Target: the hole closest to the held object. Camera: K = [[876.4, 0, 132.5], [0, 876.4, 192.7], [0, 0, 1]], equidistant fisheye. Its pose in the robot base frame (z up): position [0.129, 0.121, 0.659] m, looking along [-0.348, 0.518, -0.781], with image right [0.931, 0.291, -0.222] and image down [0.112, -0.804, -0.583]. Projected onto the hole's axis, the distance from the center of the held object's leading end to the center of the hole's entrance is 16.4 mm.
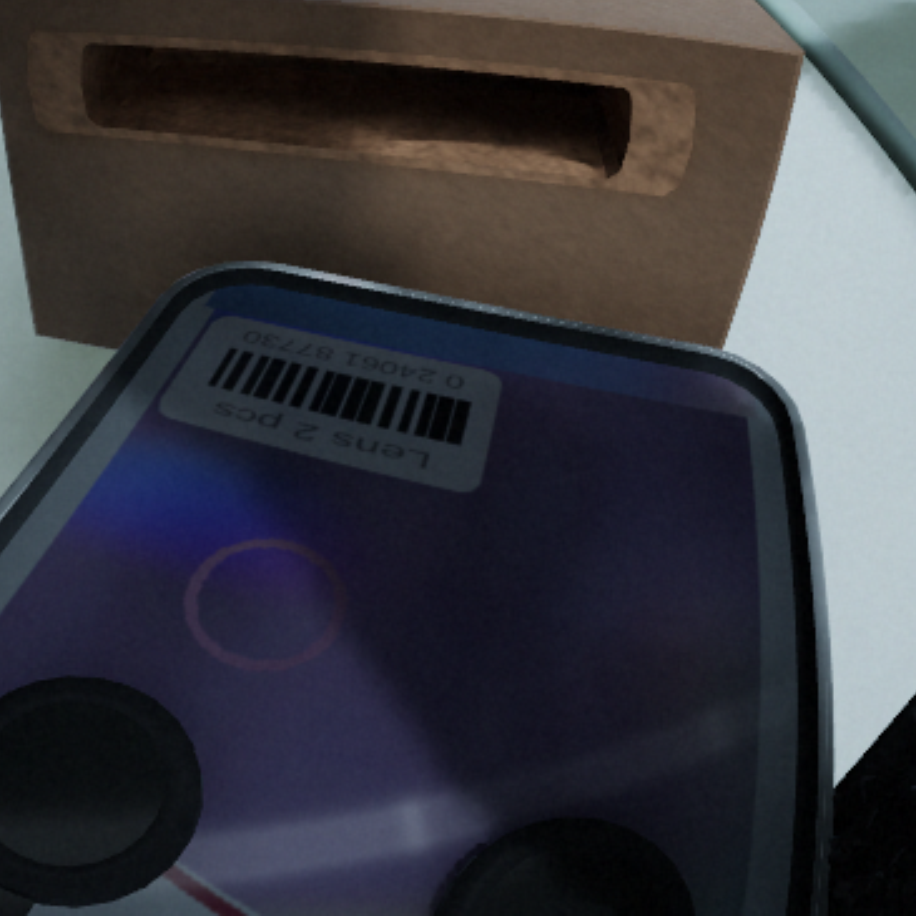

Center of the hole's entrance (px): (345,106)
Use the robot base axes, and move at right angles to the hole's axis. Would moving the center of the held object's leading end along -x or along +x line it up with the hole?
-x
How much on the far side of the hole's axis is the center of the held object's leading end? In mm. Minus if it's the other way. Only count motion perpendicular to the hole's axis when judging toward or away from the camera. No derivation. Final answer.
12
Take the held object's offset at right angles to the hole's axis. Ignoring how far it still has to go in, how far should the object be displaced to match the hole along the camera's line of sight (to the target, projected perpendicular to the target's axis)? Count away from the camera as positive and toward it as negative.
-12 mm
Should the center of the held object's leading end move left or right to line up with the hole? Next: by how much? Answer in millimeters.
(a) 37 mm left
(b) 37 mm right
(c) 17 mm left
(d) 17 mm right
c
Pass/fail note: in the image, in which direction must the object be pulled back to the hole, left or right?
Left
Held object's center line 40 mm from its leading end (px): (362,756)
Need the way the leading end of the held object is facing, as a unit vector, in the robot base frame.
[0.10, 0.90, -0.42]
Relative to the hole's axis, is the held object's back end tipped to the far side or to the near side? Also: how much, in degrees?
Far side, 1 degree
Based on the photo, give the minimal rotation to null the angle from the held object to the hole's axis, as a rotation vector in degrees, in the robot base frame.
[-1, 3, 5]
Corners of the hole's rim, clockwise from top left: (77,42), (638,89), (622,181), (85,125)
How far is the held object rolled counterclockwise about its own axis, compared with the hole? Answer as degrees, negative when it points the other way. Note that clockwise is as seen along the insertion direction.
-1
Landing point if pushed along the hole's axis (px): (492,240)
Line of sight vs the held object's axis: 38 degrees
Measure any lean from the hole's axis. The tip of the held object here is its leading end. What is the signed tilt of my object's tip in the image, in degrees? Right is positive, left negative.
6°
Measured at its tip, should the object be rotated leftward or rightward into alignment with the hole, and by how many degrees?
Leftward, 6°
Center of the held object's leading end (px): (488,337)
